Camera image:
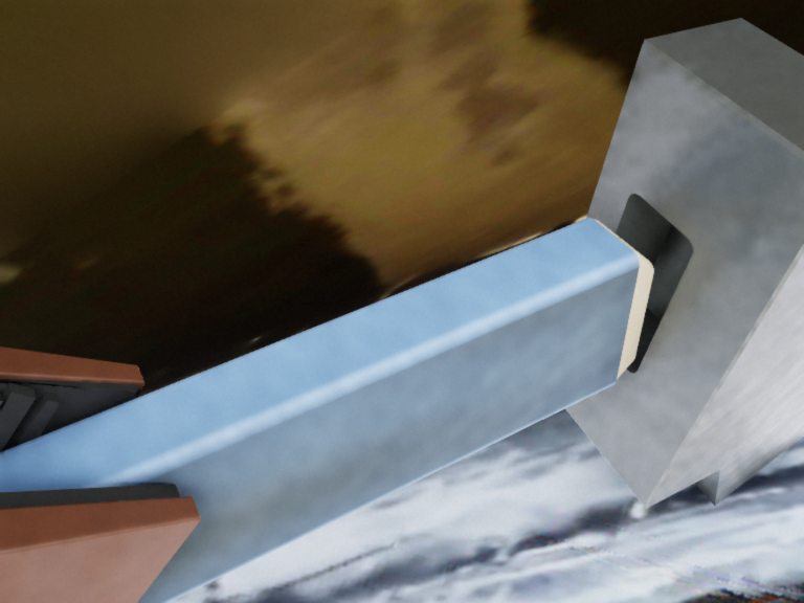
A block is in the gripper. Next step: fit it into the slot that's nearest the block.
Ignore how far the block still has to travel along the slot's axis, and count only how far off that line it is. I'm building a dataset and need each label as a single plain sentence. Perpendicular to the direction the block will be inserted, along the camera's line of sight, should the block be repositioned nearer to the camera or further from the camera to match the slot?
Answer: It should be repositioned nearer to the camera.

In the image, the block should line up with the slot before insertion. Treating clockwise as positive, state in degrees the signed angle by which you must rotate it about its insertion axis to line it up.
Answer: +7°

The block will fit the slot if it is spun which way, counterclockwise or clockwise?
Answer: clockwise

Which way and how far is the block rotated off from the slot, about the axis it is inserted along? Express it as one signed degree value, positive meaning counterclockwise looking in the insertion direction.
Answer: +7°

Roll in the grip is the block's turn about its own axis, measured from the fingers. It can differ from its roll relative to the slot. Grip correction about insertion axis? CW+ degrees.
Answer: +9°

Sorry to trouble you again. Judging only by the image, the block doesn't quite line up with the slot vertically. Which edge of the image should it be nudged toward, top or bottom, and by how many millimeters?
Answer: Top, 0.6 mm

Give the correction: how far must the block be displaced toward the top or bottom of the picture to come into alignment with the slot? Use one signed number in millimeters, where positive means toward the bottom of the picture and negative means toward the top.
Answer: -0.6 mm

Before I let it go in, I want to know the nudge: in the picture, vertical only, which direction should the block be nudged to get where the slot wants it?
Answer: Up

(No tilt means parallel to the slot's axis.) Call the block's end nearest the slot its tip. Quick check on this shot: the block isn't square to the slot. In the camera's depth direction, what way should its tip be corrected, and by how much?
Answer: Away from the camera, 4°

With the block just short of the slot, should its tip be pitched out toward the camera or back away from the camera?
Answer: Back away from the camera

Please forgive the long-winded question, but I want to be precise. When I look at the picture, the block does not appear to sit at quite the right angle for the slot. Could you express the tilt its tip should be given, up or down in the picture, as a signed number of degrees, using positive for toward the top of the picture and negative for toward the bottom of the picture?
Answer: -3°

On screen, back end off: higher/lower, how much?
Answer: Lower, 3°
